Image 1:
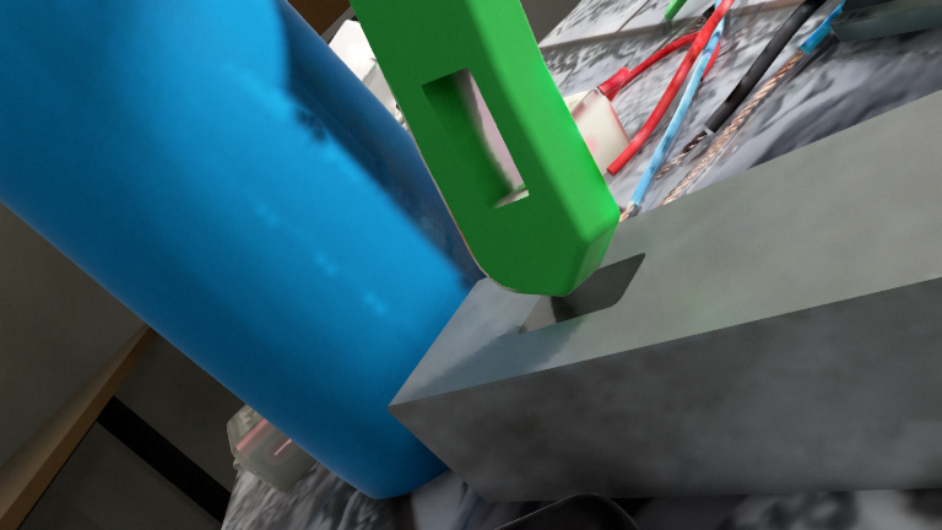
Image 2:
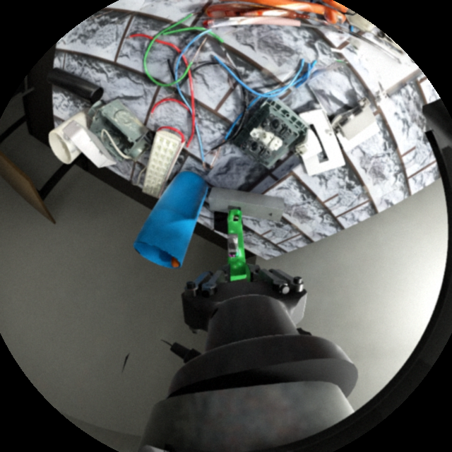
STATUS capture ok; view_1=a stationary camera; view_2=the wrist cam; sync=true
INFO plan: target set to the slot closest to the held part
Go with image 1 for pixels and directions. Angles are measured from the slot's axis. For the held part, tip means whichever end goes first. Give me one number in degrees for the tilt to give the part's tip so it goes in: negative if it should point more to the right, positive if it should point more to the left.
-18°
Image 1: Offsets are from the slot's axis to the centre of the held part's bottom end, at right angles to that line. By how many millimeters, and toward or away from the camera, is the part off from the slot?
4 mm toward the camera.
